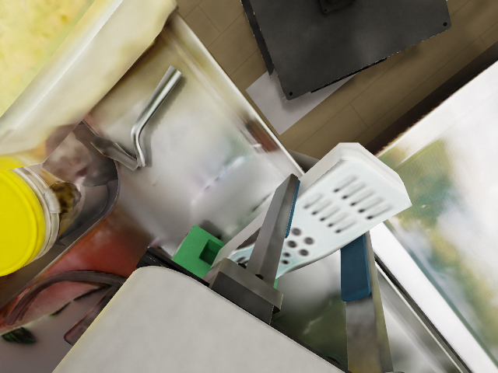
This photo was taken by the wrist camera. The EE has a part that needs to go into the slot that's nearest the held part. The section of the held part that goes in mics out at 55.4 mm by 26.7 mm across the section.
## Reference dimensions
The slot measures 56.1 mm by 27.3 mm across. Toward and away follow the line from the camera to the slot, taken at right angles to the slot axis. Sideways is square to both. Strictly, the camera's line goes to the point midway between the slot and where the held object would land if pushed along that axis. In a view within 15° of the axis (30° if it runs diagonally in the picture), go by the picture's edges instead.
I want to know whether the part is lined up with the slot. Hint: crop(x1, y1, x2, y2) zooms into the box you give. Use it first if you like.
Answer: crop(100, 70, 400, 370)
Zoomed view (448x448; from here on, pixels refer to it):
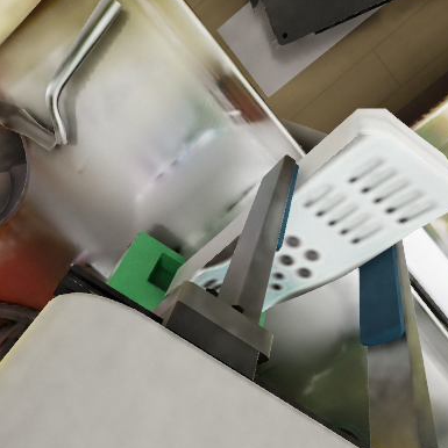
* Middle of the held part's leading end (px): (202, 303)
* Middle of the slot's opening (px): (186, 285)
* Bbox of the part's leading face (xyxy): [163, 268, 237, 339]
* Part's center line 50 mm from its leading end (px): (243, 274)
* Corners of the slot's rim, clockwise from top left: (162, 251), (222, 289), (212, 320), (146, 280)
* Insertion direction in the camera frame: [-0.51, 0.59, 0.62]
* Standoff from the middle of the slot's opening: 6.1 mm
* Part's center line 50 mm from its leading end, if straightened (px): (240, 274)

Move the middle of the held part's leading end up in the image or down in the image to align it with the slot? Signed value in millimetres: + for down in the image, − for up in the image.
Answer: -17.0

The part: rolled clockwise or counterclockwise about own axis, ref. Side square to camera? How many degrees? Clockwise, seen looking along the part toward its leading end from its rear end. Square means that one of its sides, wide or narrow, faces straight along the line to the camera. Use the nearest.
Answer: Counterclockwise, 31°

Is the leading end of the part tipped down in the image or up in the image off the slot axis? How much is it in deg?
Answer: Up, 1°

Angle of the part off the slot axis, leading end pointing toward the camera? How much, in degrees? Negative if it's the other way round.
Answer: 2

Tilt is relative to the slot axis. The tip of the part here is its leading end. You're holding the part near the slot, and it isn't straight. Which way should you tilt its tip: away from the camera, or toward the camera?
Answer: away
